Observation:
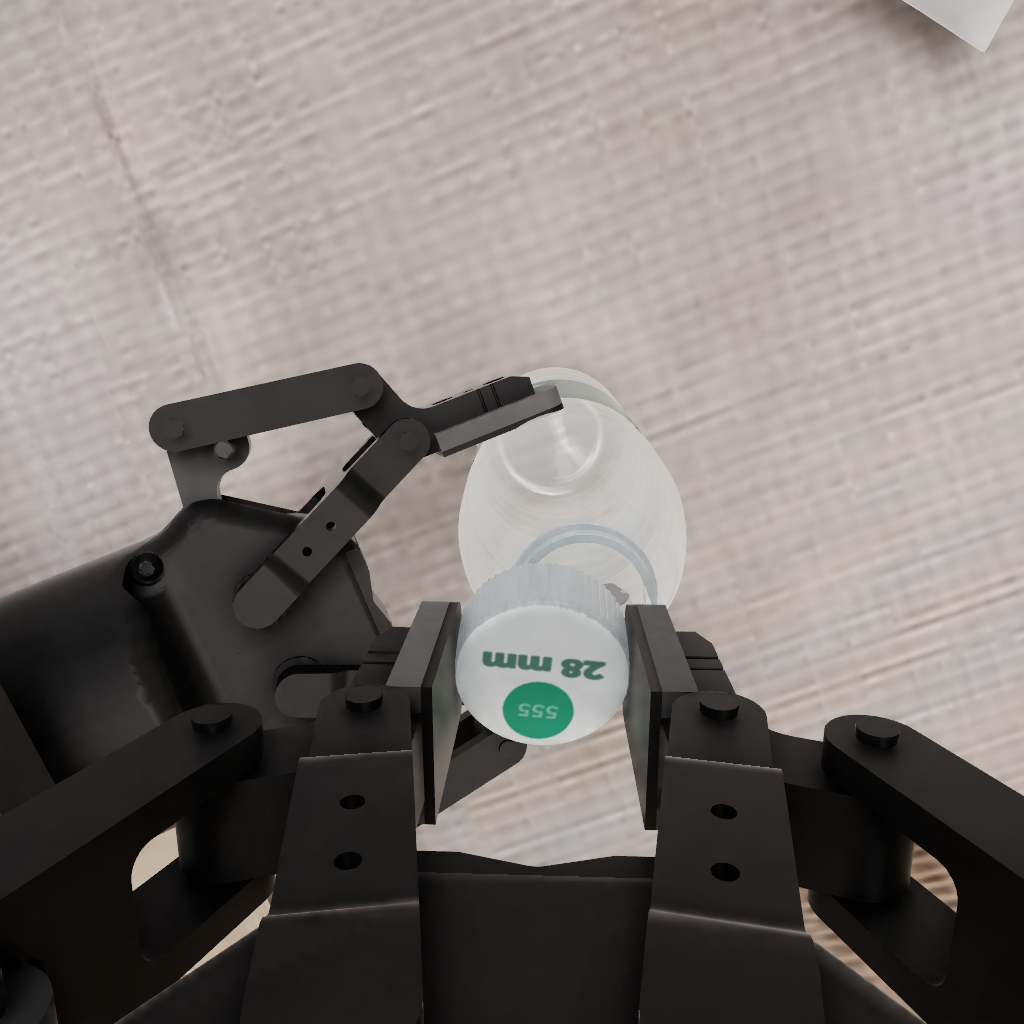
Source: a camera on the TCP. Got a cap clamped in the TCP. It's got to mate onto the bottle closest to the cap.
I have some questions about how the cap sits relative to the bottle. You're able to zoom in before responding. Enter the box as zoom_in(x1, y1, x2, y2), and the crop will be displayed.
zoom_in(390, 390, 830, 830)
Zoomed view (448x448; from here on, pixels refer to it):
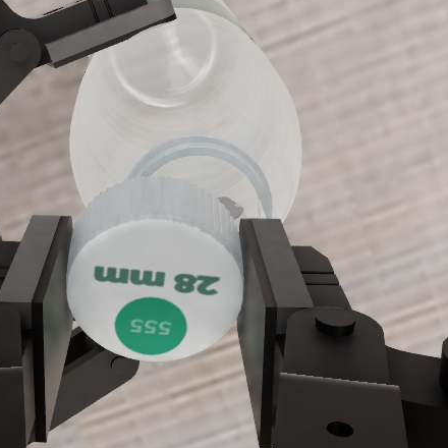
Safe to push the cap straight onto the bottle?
Not yet. Tilt the cap's rear end 2.6 deg right and 11.8 deg closer to the camera, pivoting on its leading end. Move the cap 0.88 cm right and 0.30 cm farther from the camera. Then guide it straight on.
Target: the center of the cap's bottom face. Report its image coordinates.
(155, 249)
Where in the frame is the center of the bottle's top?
(201, 237)
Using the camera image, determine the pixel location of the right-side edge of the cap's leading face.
(241, 242)
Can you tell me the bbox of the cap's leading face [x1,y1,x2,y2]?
[70, 174, 241, 318]
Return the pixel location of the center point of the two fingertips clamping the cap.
(154, 282)
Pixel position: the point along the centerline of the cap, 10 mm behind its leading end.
(155, 282)
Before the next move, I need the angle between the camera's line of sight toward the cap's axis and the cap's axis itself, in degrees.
33.6 deg
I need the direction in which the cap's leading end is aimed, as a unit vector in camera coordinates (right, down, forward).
[0.04, -0.43, 0.90]
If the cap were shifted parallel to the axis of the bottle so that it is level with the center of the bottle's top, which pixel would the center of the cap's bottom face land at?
(154, 228)
